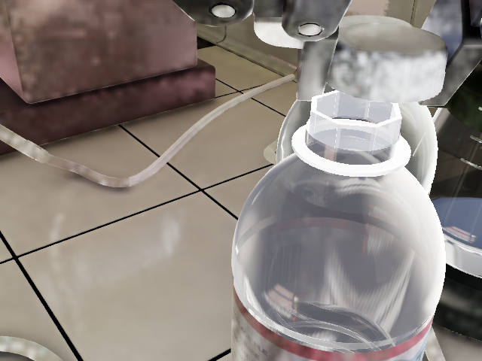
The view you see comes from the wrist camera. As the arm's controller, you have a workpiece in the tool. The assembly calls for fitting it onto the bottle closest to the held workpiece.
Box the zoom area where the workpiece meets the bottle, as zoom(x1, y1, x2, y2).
zoom(232, 0, 482, 250)
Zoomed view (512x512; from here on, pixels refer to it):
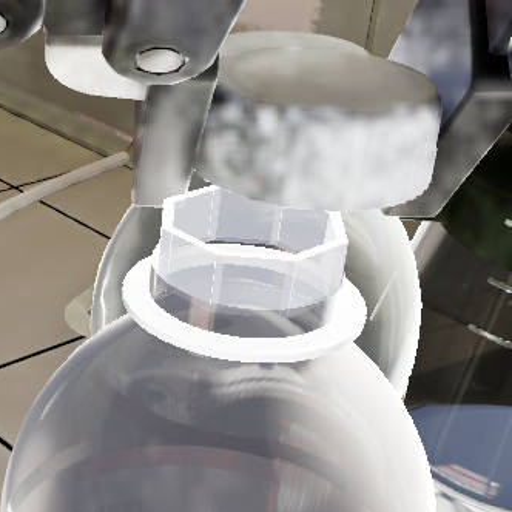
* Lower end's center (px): [306, 166]
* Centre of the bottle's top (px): [252, 219]
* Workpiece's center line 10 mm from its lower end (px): [318, 88]
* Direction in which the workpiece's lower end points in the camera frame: [-0.02, 0.86, 0.51]
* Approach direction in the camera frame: [-0.02, 0.85, 0.52]
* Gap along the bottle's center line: 6.9 mm
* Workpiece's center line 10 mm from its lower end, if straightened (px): [318, 88]
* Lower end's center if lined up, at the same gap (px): [259, 168]
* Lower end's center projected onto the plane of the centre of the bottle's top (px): [298, 216]

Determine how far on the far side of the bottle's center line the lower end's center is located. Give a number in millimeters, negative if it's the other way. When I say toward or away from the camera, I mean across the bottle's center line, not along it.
+2.6
